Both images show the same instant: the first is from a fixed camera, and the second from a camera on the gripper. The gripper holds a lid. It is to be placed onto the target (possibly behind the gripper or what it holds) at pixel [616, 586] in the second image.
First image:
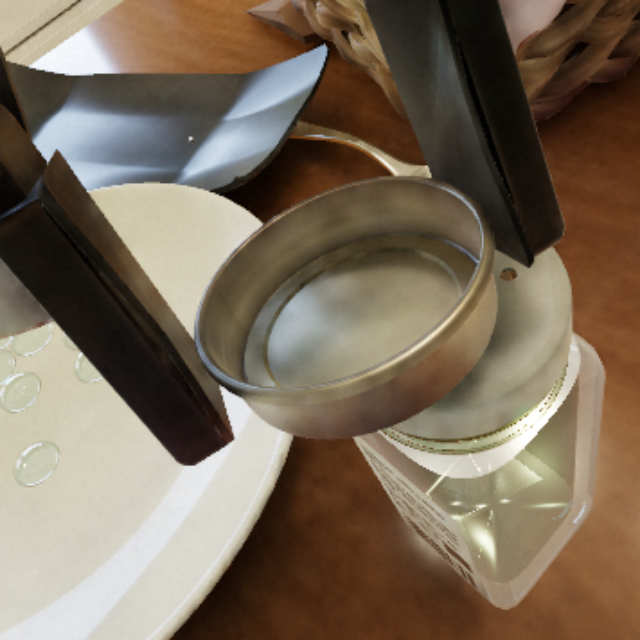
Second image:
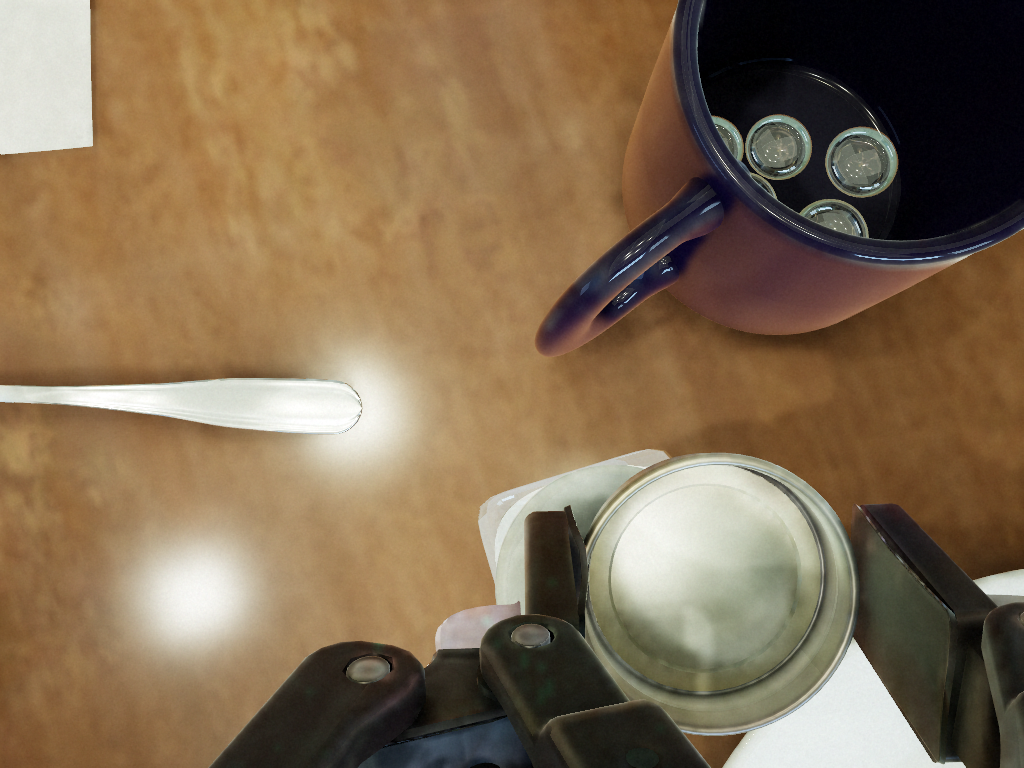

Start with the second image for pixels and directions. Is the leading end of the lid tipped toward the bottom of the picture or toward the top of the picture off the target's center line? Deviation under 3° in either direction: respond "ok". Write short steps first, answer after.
Leading end at [703, 576]
10 mm back along its center line: [715, 594]
If it were straight, that would be at [715, 581]
The difference has a component of 13.2 px toward the bottom of the picture
At about 6.65 px/mm, that's 13.2 / 6.65 = 2.0 mm
Its back end leans asin(2.0 / 10) = 12° that way, so its leading end points toward the top of the picture
Answer: up
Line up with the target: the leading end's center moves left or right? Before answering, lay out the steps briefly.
Leading end at [703, 576], target at [616, 586]
Gap along the axis ≈ 5.8 mm
Pushed straight on, it lands at [696, 573]
Its miss has a component of 81.1 px right
Scale that way ≈ 5.98 px/mm
Offset = 81.1 / 5.98 = 13.6 mm
Answer: left
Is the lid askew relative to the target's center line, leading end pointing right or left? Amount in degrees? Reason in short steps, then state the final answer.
Leading end at [703, 576]
10 mm back along its center line: [715, 594]
If it were straight, that would be at [715, 581]
The difference has a component of 0.5 px right
At about 6.55 px/mm, that's 0.5 / 6.55 = 0.1 mm
Its back end leans asin(0.1 / 10) = 1° that way, so its leading end points left
Answer: left, 1°
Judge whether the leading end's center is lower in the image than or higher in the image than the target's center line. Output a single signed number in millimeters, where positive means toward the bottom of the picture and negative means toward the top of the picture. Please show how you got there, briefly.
Leading end at [703, 576], target at [616, 586]
Gap along the axis ≈ 5.8 mm
Pushed straight on, it lands at [696, 573]
Its miss has a component of 12.5 px toward the top of the picture
Scale that way ≈ 6.06 px/mm
Offset = 12.5 / 6.06 = 2.1 mm
Answer: -2.1
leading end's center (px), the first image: [361, 324]
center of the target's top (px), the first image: [437, 293]
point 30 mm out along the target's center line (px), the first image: [399, 148]
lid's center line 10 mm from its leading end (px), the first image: [337, 275]
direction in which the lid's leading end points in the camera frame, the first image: [0.36, 0.71, 0.61]
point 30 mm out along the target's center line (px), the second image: [637, 605]
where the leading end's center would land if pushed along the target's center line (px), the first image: [370, 345]
